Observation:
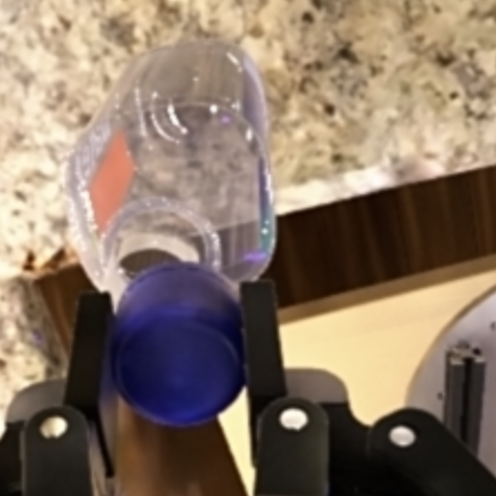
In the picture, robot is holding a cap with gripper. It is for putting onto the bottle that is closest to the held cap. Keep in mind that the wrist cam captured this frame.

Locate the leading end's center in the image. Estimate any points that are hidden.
(181, 320)
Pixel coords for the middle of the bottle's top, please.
(152, 287)
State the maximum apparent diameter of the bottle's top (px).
101 px
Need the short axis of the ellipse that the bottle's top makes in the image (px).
88 px
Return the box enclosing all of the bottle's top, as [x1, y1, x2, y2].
[103, 241, 202, 330]
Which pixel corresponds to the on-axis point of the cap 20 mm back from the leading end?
(179, 364)
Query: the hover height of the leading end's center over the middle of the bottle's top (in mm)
16 mm
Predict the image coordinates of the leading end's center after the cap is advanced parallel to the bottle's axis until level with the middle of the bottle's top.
(185, 289)
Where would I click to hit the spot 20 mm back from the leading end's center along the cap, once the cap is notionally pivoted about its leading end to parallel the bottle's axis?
(175, 368)
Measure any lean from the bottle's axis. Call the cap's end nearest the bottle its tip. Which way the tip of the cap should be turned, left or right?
It should be turned to the right.
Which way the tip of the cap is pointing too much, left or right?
It points too much to the left.
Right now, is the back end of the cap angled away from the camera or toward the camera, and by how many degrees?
Toward the camera, 3 degrees
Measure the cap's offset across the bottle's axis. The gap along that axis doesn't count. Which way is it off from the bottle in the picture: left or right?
Right
